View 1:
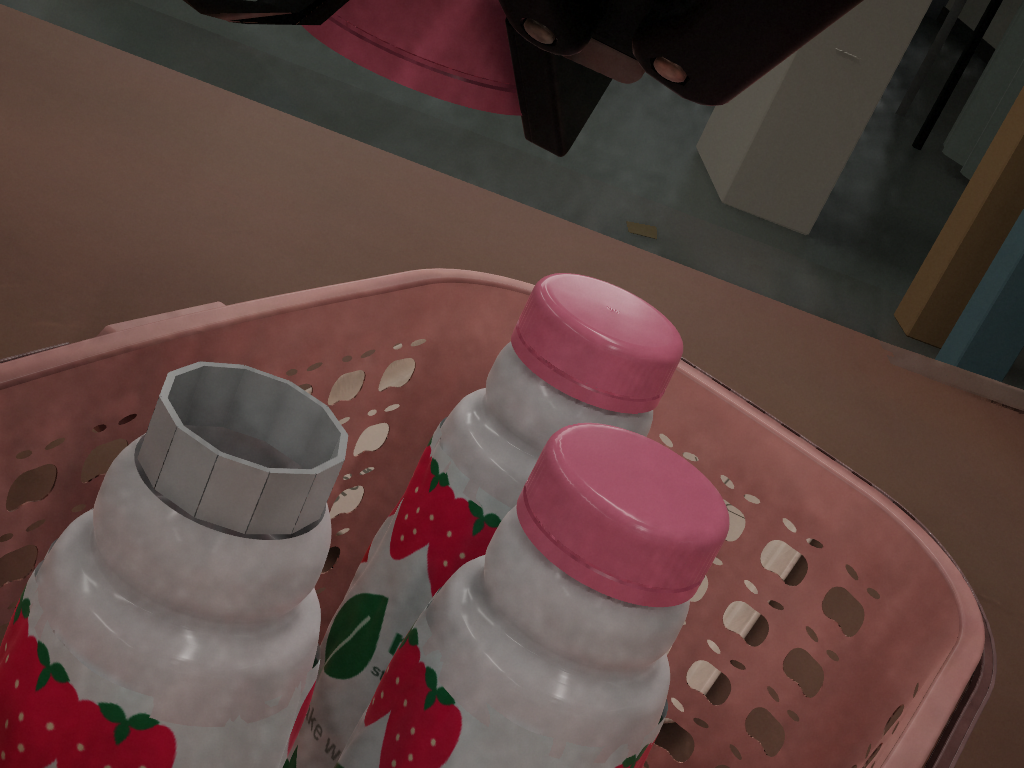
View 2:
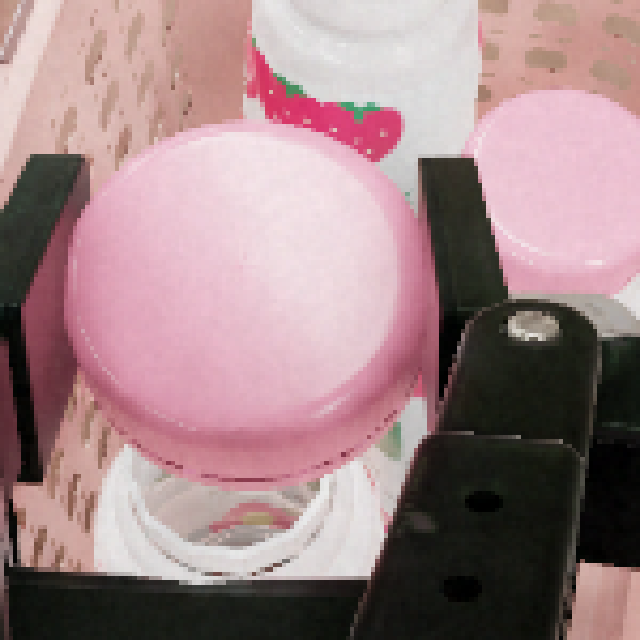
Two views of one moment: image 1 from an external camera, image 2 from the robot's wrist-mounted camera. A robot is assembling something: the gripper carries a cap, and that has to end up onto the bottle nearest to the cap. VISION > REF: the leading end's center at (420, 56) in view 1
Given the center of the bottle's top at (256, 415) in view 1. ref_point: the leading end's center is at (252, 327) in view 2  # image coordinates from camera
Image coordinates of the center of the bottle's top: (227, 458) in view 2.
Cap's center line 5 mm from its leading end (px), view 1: (432, 25)
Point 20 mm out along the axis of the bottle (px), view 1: (293, 318)
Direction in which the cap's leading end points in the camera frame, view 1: [-0.37, 0.84, 0.39]
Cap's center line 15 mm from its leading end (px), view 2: (245, 273)
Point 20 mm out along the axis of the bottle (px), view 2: (221, 420)
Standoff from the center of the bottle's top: 72.4 mm
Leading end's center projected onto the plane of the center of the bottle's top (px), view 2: (266, 494)
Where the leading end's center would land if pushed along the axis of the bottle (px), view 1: (268, 444)
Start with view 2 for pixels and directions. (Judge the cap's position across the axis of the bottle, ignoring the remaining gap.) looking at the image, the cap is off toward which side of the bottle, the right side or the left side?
the right side
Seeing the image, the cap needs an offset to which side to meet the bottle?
The left
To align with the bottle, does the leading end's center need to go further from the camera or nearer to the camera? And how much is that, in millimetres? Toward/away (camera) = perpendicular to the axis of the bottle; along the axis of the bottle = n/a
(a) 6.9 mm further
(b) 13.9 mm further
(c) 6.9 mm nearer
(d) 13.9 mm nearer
a
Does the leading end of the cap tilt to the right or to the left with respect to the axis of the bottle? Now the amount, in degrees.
Right, 1°
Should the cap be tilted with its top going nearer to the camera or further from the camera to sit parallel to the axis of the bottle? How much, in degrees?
Nearer, 1°
